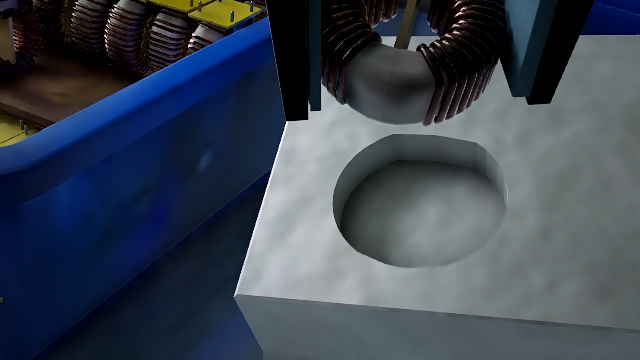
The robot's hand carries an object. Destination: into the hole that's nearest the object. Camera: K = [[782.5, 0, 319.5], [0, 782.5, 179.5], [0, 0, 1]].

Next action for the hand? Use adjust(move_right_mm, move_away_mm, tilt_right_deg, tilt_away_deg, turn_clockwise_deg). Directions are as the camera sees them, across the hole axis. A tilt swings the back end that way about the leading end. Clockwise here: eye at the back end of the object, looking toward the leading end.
adjust(-0.7, -5.3, -11, 11, 0)
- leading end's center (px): (401, 59)
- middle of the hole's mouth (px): (418, 194)
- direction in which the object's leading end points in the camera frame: [-0.01, 0.48, 0.88]
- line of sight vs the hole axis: 37°
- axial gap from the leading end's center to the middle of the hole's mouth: 39 mm
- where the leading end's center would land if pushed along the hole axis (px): (418, 176)
